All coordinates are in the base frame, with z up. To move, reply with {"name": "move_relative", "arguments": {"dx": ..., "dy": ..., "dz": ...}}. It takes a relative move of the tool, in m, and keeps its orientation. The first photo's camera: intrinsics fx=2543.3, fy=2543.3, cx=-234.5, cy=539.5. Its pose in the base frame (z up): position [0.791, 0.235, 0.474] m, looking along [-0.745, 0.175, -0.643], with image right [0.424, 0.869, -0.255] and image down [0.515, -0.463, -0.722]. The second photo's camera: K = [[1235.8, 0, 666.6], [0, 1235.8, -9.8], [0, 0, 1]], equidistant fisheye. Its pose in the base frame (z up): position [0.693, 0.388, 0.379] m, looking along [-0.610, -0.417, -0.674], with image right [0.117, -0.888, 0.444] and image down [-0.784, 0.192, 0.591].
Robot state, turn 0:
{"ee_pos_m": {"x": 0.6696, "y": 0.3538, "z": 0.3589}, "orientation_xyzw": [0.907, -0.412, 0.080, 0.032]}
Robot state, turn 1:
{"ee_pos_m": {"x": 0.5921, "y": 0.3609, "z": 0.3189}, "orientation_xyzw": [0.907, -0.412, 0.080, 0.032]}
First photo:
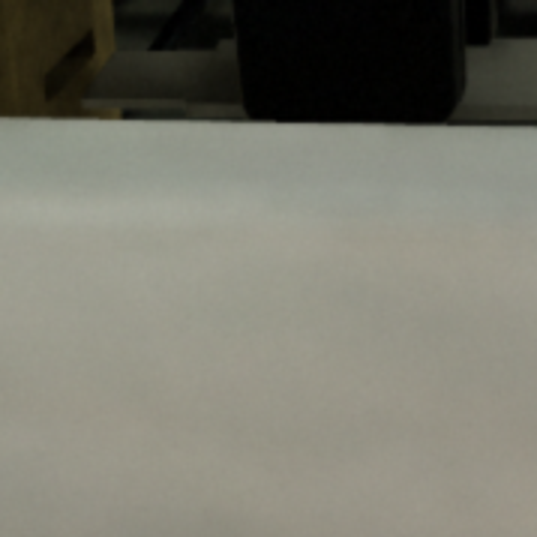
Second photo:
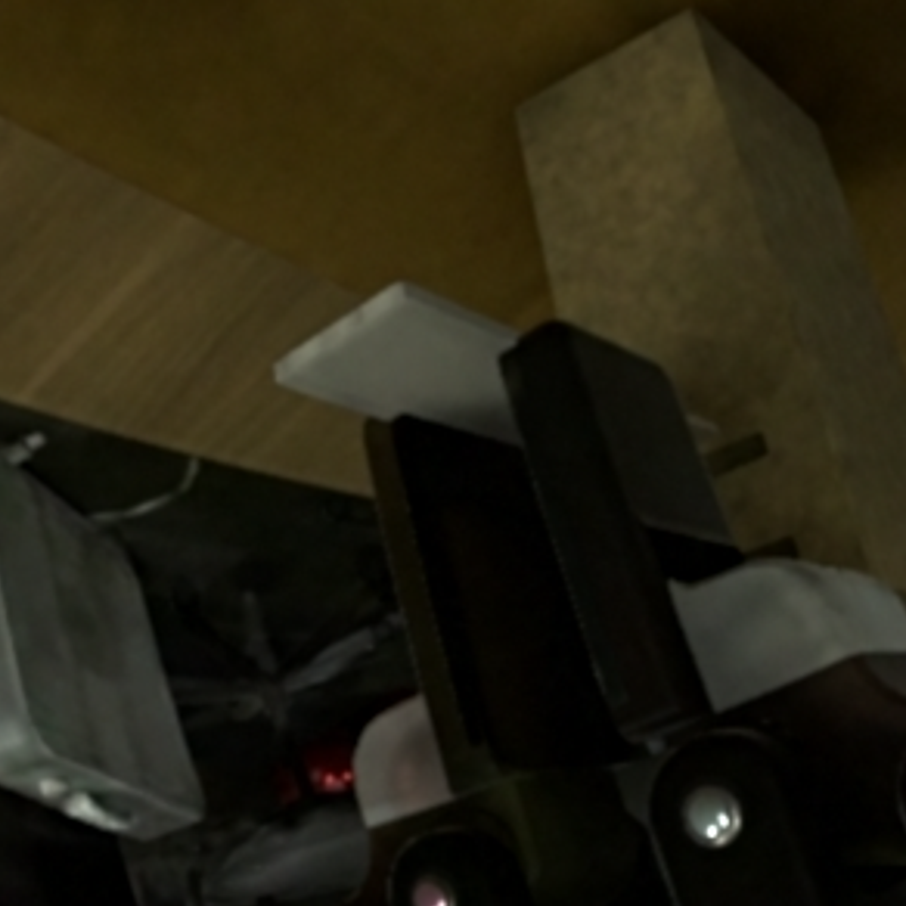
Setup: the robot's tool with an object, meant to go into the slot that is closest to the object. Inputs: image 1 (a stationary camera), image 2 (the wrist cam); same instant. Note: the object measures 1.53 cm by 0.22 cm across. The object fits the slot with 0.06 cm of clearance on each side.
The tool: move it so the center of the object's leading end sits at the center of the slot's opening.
{"name": "move_relative", "arguments": {"dx": -0.0010, "dy": -0.0024, "dz": 0.0027}}

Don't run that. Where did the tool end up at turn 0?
{"x": 0.6696, "y": 0.3538, "z": 0.3589}
